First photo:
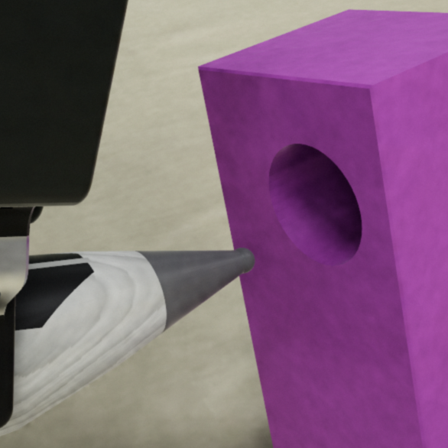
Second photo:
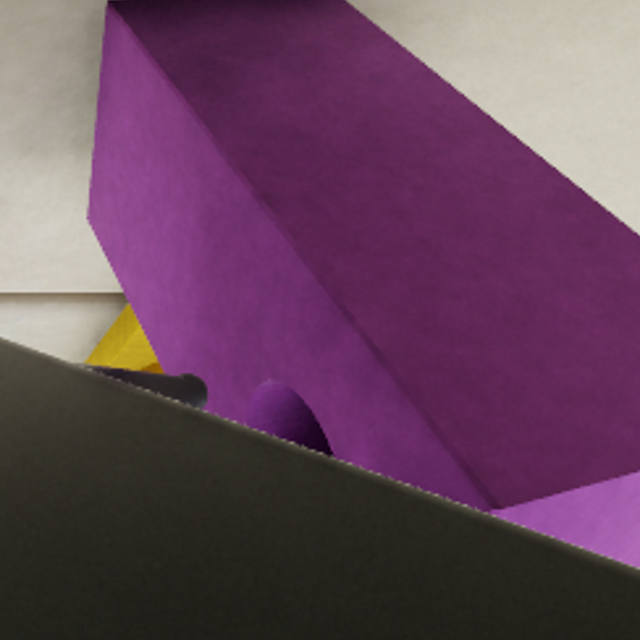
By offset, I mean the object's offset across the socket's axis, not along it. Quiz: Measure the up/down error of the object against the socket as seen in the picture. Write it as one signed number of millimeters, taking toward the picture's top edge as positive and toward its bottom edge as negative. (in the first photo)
-4 mm

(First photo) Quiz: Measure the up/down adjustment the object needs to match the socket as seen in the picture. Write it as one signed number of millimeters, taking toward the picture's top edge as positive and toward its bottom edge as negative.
+4 mm

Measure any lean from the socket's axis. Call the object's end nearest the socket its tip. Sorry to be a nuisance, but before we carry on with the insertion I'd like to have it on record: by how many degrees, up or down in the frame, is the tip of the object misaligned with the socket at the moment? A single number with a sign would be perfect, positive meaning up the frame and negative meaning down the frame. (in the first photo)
-8°

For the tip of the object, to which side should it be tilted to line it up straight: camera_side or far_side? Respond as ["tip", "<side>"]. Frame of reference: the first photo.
["tip", "far_side"]

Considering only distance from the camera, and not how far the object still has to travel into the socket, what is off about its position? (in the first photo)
It is too far from the camera

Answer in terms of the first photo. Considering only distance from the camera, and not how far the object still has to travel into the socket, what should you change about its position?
Move it closer to the camera

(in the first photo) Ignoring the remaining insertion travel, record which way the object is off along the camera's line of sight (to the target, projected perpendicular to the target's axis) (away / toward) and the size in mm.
Away, 15 mm
